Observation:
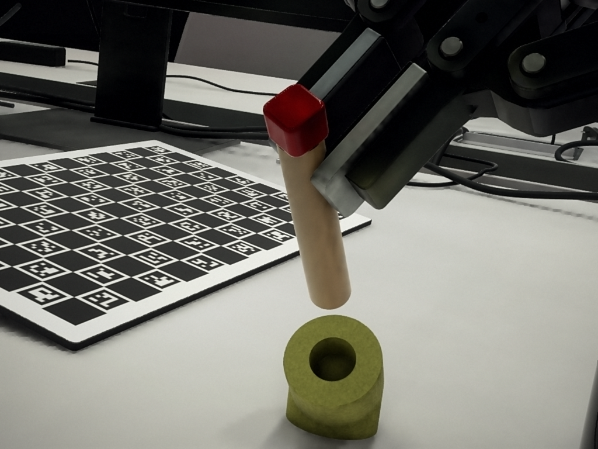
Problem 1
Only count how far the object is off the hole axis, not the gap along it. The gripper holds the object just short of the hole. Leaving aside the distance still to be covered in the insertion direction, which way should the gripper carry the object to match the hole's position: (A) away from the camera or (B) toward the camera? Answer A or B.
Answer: B
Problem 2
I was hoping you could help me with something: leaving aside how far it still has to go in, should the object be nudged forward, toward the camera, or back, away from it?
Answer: forward
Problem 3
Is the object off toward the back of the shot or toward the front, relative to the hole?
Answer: Toward the back
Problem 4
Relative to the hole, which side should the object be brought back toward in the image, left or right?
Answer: Left
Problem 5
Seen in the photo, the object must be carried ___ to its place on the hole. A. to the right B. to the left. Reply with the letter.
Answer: B
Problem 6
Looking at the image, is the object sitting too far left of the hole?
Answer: No
